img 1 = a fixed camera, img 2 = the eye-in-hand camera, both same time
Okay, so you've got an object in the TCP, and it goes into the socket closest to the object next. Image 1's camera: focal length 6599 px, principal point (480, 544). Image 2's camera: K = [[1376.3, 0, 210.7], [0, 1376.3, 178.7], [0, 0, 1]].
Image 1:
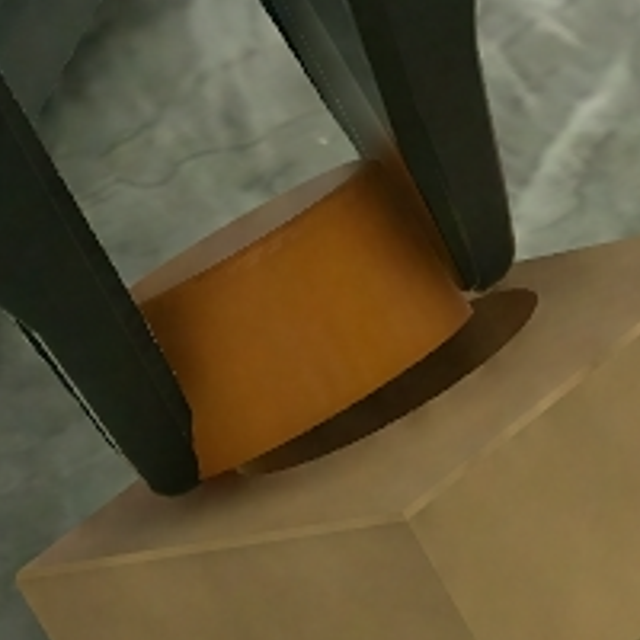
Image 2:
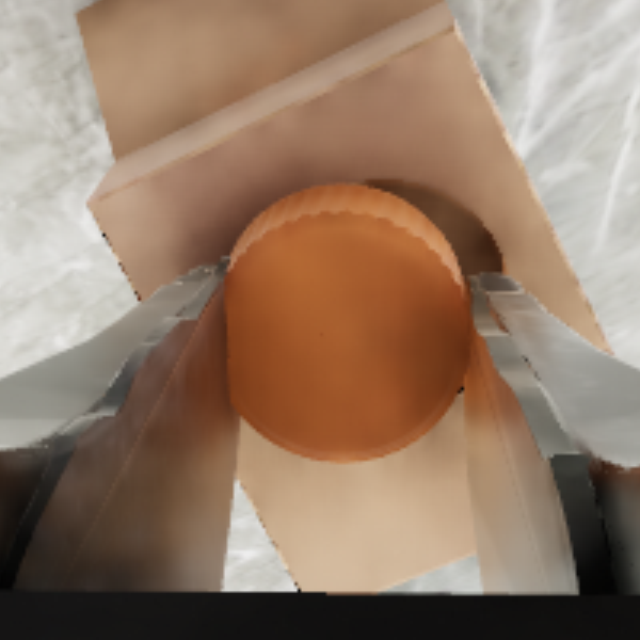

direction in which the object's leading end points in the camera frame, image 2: [0.11, -0.17, 0.98]

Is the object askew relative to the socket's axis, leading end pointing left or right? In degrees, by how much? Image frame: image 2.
0°

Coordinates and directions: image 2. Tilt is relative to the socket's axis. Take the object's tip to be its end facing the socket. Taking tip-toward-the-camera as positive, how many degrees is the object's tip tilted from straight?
-5 degrees

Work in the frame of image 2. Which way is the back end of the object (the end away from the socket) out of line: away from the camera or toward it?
Toward it
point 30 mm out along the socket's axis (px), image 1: (209, 75)
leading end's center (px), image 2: (341, 303)

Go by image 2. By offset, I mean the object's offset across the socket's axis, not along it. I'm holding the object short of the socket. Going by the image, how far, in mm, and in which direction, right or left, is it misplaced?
4.8 mm, left

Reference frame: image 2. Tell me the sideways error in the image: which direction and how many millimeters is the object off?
Left, 4.8 mm
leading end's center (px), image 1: (327, 394)
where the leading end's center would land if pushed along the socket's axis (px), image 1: (337, 410)
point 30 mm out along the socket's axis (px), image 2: (386, 408)
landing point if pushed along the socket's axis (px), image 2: (342, 299)
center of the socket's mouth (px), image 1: (385, 381)
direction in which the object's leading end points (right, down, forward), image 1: [0.50, 0.85, 0.16]
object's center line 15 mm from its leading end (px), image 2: (339, 340)
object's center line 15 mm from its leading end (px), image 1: (236, 240)
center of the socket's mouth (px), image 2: (383, 300)

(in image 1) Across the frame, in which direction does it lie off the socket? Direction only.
left

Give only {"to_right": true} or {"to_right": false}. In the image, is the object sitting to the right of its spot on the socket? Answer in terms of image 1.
{"to_right": false}
